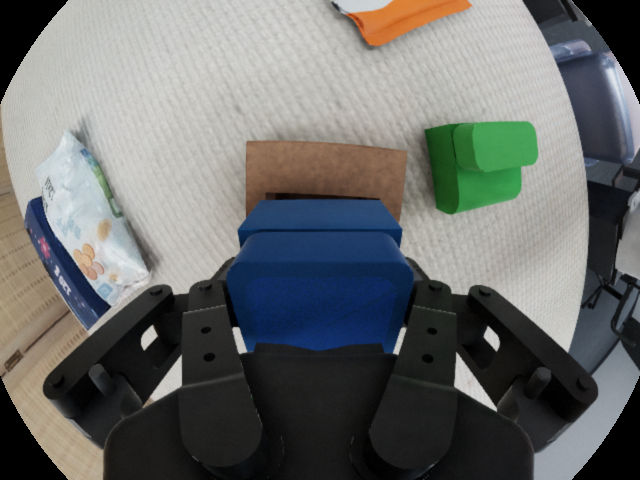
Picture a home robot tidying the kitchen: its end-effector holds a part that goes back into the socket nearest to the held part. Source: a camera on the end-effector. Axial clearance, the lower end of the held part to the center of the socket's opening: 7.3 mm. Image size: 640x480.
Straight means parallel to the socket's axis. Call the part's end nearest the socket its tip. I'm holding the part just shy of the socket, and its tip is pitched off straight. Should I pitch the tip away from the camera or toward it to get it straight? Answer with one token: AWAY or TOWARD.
AWAY

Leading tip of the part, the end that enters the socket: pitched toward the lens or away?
Toward the lens

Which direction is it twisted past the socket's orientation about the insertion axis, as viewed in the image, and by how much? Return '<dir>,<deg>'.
counterclockwise,3

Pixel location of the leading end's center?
[320, 253]

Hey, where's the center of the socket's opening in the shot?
[320, 249]

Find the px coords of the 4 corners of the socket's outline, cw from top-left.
[265, 192], [380, 198], [366, 297], [267, 293]

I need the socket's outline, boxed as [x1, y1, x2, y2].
[265, 192, 380, 297]

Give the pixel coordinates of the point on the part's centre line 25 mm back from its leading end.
[320, 279]

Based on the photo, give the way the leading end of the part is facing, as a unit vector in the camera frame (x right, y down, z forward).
[0.00, -0.44, 0.90]

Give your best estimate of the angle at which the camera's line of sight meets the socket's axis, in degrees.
21°

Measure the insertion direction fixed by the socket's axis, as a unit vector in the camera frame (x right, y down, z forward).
[-0.02, -0.33, 0.95]

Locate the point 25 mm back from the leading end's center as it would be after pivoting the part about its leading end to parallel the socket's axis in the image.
[321, 273]

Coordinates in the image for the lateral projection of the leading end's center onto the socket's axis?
[320, 254]
